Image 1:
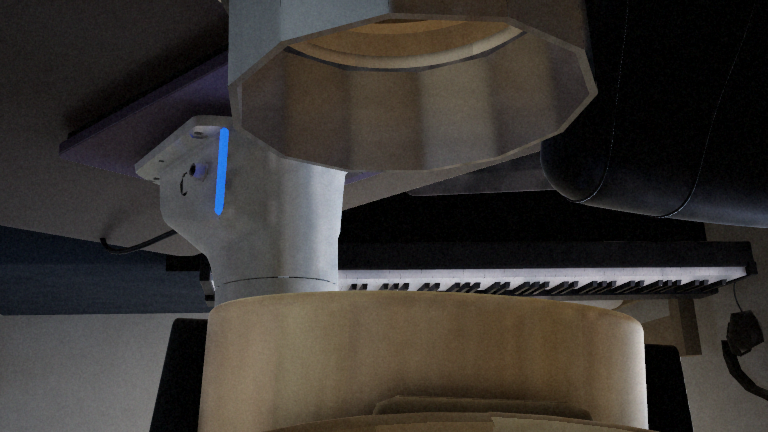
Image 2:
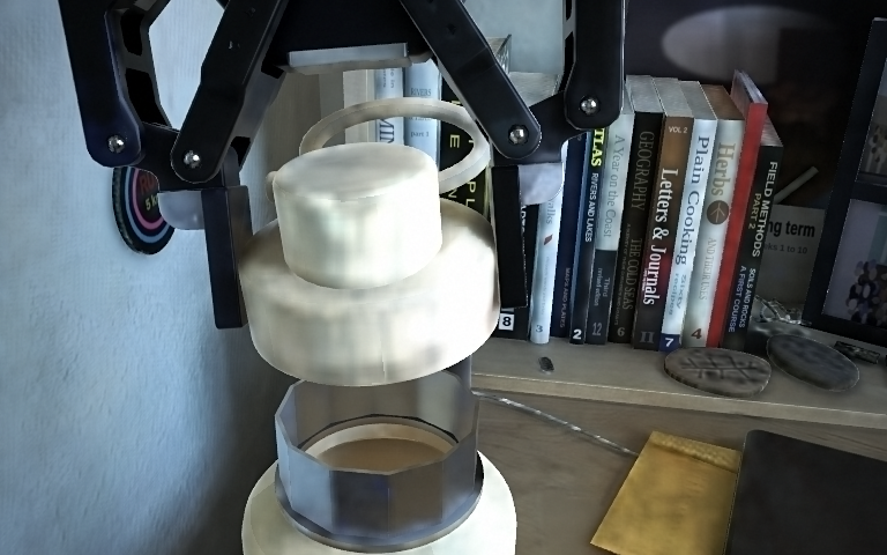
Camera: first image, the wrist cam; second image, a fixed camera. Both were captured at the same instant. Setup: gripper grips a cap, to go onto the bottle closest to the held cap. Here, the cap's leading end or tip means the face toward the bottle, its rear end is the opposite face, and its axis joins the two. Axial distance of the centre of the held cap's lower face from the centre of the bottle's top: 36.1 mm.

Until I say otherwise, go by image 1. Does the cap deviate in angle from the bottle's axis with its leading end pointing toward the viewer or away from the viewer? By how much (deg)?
2° toward
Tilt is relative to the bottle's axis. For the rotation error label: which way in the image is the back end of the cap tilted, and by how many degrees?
Left, 5°
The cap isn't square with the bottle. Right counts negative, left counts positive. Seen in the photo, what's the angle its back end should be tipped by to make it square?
-5°
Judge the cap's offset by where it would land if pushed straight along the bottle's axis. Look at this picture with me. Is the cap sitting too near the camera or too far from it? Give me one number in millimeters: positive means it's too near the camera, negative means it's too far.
-5.8 mm
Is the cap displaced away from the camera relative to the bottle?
Yes
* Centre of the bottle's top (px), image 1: (412, 110)
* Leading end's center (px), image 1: (422, 321)
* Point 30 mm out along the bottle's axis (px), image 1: (421, 279)
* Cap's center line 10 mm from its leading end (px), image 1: (420, 382)
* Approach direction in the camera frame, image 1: [-0.04, -0.96, 0.28]
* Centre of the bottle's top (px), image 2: (379, 408)
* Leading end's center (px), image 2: (376, 315)
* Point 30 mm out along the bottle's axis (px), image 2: (378, 324)
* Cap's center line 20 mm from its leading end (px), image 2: (369, 253)
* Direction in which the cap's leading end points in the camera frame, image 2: [0.06, 0.88, 0.47]
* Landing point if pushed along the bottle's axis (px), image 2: (378, 419)
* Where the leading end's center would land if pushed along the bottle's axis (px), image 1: (410, 123)
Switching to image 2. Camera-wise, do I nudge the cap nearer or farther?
farther
